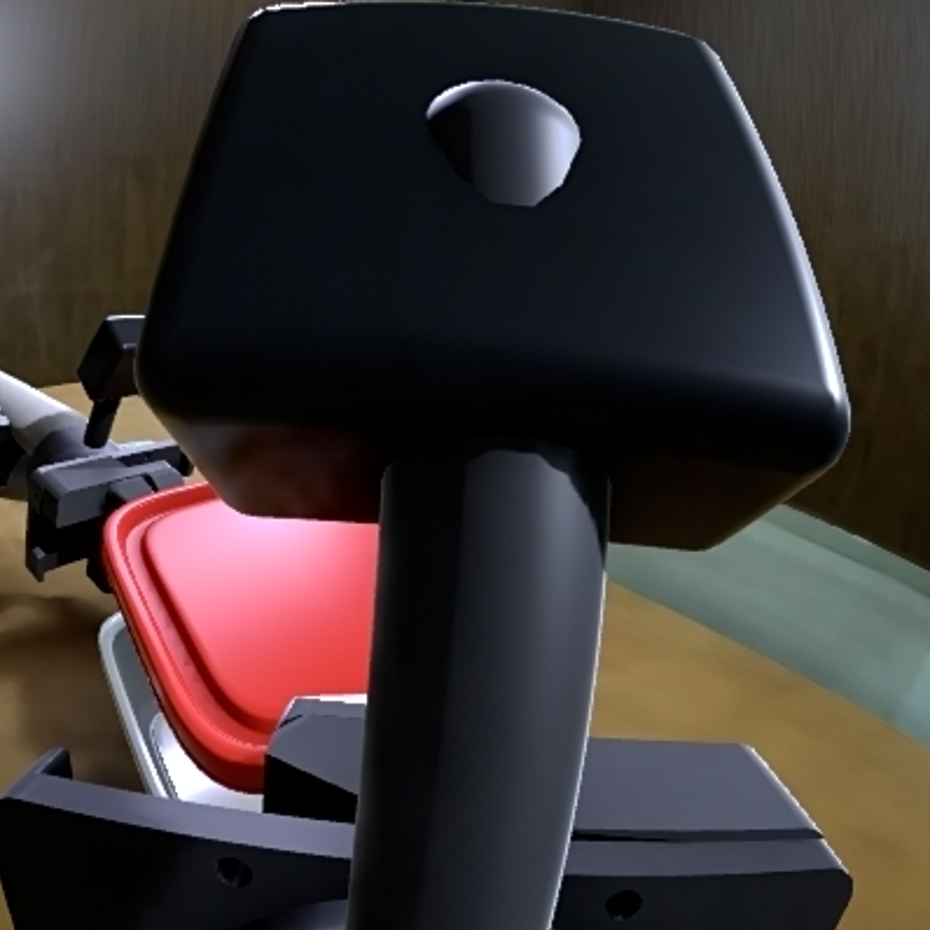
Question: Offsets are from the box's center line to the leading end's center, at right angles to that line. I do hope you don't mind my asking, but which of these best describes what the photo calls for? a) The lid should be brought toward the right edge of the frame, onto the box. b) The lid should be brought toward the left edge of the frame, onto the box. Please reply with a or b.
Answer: b
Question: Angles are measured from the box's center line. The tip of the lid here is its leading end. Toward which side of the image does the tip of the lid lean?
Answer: Right
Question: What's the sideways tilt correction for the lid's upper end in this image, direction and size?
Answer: Right, 4°
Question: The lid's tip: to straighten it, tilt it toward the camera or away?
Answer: Toward, by 9°.
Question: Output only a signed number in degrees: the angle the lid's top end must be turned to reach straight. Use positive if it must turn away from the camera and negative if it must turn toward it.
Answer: 9
